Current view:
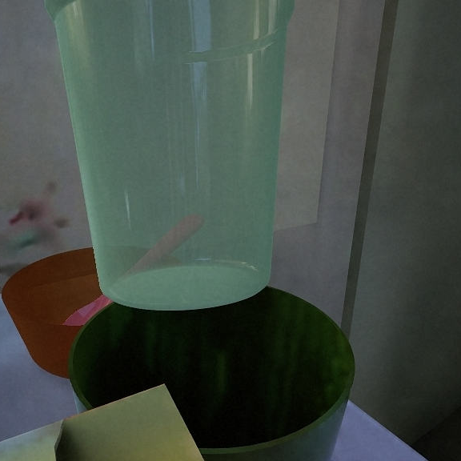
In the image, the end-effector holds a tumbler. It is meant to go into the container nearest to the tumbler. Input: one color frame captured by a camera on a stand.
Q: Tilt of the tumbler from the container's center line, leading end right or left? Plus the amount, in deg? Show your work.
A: Leading end at [186, 284]
50 mm back along its center line: [179, 123]
If it were straight, that would be at [186, 123]
The difference has a component of 8.4 px left
At about 3.44 px/mm, that's 8.4 / 3.44 = 2.4 mm
Its tail end leans asin(2.4 / 50) = 3° that way, so its leading end points right
Answer: 3° right
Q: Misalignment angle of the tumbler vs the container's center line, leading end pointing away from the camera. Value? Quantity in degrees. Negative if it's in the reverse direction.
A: -10
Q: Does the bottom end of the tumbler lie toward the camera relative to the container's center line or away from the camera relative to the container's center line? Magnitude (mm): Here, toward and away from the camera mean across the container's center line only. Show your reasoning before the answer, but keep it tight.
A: Leading end at [186, 284], container at [212, 338]
Gap along the axis ≈ 8.1 mm
Pushed straight in, it lands at [186, 306]
Its miss has a component of 32.1 px away from the camera
Scale that way ≈ 1.74 px/mm
Offset = 32.1 / 1.74 = 18.4 mm
Answer: 18.4 mm away
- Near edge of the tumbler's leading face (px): [182, 313]
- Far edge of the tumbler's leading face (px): [189, 264]
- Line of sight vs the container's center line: 56°
